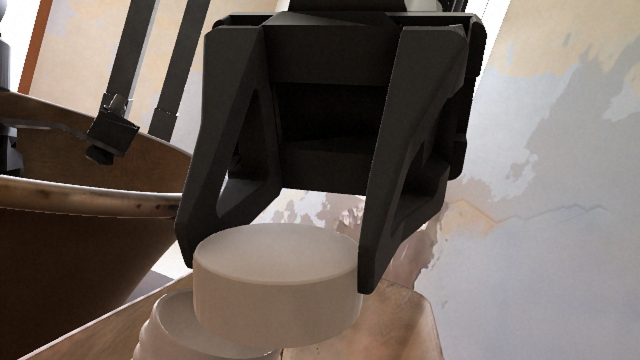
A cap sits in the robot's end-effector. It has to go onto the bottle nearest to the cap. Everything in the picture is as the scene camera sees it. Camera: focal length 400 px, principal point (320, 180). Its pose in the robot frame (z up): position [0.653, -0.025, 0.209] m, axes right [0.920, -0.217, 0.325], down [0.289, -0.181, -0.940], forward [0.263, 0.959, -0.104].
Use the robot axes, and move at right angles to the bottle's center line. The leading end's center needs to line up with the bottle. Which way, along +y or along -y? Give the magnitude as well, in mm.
+y, 6.0 mm
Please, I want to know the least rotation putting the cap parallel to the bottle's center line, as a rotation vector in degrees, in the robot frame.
[-1, 17, 0]
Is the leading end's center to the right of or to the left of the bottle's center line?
right
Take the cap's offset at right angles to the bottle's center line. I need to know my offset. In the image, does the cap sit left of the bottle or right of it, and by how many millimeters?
Right of it, 12.3 mm
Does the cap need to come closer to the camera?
No.
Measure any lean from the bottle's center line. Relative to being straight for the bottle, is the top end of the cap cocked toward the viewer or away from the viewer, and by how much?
Toward the viewer, 5°
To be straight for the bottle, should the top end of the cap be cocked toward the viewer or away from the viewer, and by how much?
Away from the viewer, 5°
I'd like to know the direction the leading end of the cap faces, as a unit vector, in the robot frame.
[0.29, 0.02, -0.96]
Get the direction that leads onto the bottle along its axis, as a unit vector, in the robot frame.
[0.00, 0.00, -1.00]
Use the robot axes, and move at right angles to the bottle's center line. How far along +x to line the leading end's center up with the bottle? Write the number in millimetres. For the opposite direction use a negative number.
-11.3
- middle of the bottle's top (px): (222, 318)
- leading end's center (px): (279, 299)
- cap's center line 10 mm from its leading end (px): (280, 261)
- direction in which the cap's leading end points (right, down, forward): [-0.05, 0.98, 0.20]
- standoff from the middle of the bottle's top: 11.2 mm
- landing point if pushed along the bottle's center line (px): (265, 339)
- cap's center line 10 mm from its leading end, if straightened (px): (292, 262)
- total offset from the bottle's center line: 12.8 mm
